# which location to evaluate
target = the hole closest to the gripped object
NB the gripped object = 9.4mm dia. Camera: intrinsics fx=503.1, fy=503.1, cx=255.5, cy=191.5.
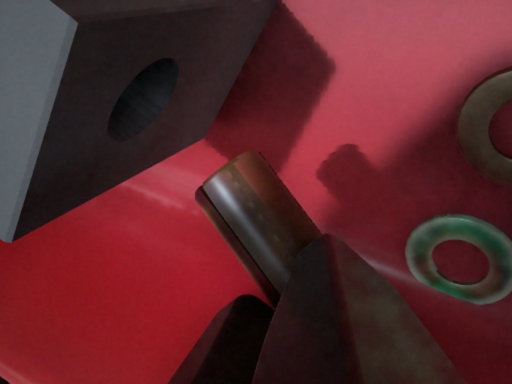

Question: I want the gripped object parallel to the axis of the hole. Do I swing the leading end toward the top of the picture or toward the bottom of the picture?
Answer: down
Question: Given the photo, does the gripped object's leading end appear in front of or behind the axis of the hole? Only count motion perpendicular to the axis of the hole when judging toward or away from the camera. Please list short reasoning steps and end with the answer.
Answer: Leading end at (225, 173), hole at (144, 101)
Gap along the axis ≈ 11.6 mm
Pushed straight in, it lands at (150, 114)
Its miss has a component of 12.9 px away from the viewer
Scale that way ≈ 3.44 px/mm
Offset = 12.9 / 3.44 = 3.8 mm
Answer: behind
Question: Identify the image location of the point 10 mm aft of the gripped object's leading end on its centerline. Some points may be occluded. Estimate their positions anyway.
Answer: (276, 242)
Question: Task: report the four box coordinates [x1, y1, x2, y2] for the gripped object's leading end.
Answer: [192, 148, 257, 197]
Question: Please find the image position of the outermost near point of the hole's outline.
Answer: (126, 86)
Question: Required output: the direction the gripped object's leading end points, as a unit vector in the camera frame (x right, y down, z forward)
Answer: [-0.60, -0.79, 0.12]
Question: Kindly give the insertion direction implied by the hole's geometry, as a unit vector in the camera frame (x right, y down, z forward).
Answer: [-0.78, -0.61, 0.13]
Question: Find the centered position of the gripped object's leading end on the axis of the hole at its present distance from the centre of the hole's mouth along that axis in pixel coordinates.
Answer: (224, 163)
